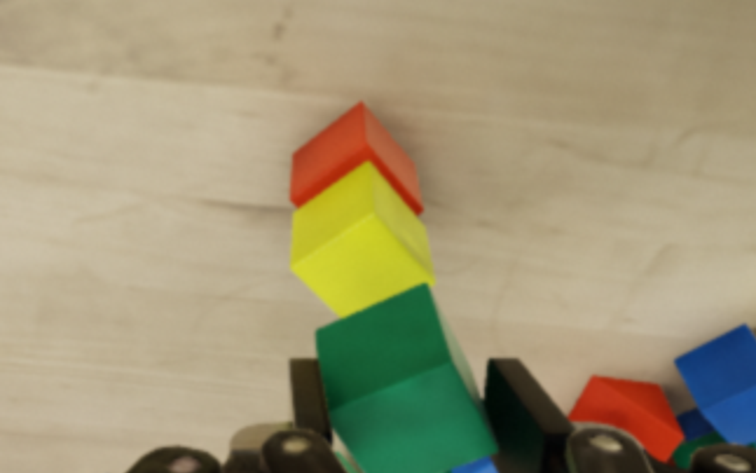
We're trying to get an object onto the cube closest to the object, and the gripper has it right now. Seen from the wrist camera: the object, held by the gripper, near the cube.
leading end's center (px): (393, 347)

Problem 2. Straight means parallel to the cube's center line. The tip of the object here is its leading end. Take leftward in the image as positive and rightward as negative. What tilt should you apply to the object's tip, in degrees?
-4°
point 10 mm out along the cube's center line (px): (364, 299)
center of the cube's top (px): (363, 276)

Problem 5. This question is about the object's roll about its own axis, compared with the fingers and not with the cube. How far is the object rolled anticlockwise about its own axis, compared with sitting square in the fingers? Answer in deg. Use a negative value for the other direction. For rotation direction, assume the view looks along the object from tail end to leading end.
29
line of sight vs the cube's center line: 37°

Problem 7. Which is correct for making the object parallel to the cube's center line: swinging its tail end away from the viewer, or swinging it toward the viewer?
away

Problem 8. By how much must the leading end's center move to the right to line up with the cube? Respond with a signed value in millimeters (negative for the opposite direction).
-6.2

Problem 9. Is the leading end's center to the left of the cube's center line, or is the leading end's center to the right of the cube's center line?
right

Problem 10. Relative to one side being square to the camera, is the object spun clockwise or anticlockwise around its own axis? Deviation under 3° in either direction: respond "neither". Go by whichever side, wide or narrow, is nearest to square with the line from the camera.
anticlockwise
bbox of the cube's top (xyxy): [287, 211, 437, 333]

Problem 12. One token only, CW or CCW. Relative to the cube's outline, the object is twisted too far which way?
CW

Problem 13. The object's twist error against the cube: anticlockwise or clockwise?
The twist error is clockwise.
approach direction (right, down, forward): [0.05, -0.65, 0.76]
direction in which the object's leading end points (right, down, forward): [-0.02, -0.60, 0.80]
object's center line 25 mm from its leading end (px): (410, 420)
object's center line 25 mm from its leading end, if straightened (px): (401, 425)
